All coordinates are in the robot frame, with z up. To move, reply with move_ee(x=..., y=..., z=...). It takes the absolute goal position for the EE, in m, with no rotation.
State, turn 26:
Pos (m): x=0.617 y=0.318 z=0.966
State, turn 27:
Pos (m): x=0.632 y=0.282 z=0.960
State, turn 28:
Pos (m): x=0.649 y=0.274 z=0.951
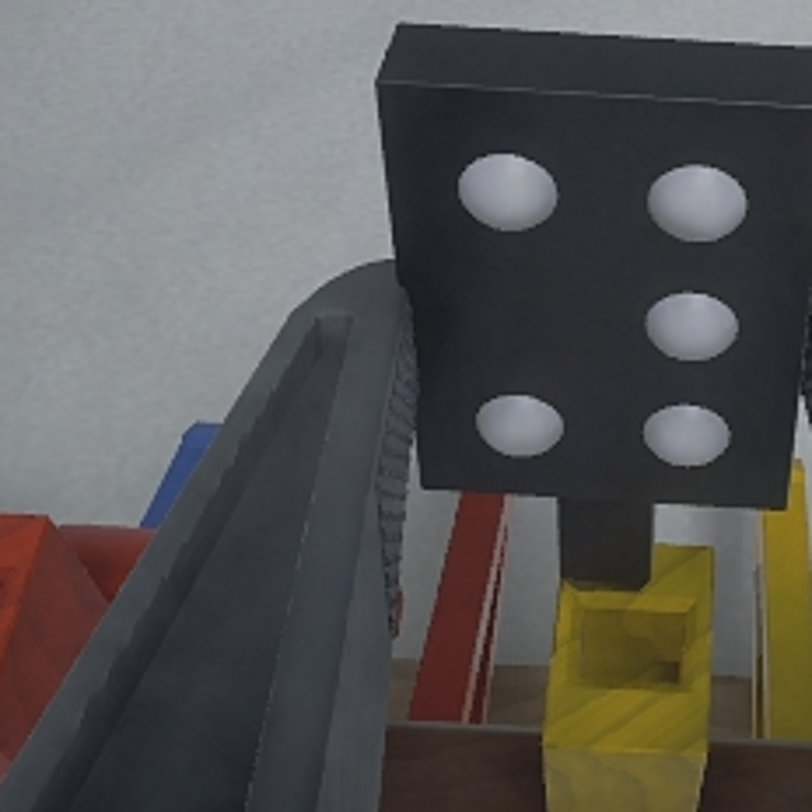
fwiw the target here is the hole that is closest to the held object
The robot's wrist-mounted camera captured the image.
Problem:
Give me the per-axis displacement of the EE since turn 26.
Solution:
x=0.032 y=-0.044 z=-0.015
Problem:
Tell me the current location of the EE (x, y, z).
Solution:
x=0.649 y=0.274 z=0.951
